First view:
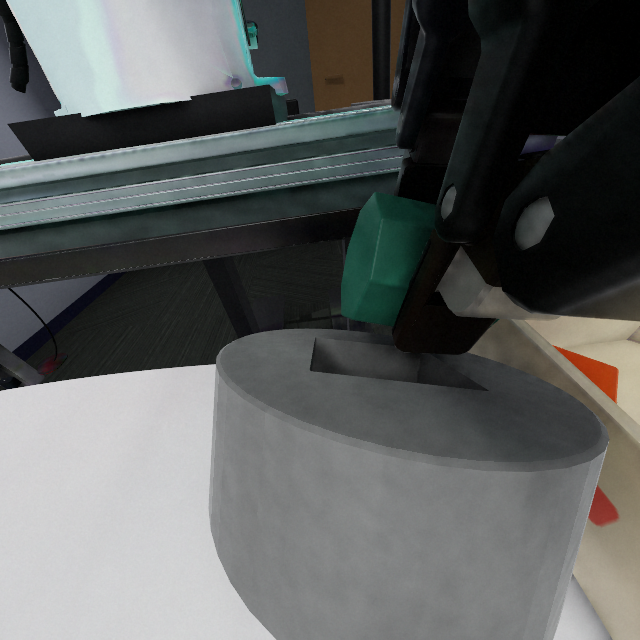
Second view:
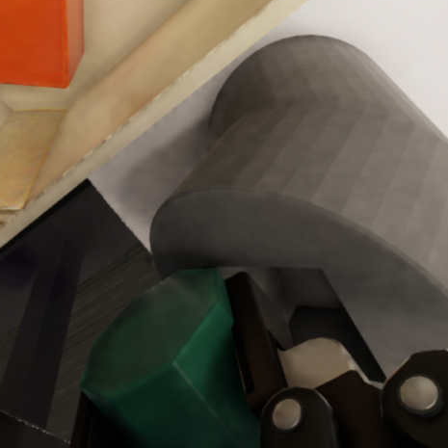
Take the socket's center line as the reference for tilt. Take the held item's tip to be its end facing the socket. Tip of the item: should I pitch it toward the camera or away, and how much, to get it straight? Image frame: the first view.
Away, 4°
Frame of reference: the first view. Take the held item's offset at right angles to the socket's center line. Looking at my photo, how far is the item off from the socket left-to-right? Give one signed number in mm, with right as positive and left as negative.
+5.8 mm
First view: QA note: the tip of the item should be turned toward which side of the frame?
Right
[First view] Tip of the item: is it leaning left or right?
Left.
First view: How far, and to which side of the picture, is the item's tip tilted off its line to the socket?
3° to the left
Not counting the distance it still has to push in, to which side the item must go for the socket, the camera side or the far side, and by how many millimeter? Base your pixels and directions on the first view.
To the camera side, 9.3 mm.
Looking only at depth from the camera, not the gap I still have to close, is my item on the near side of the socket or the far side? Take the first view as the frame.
It's on the far side.
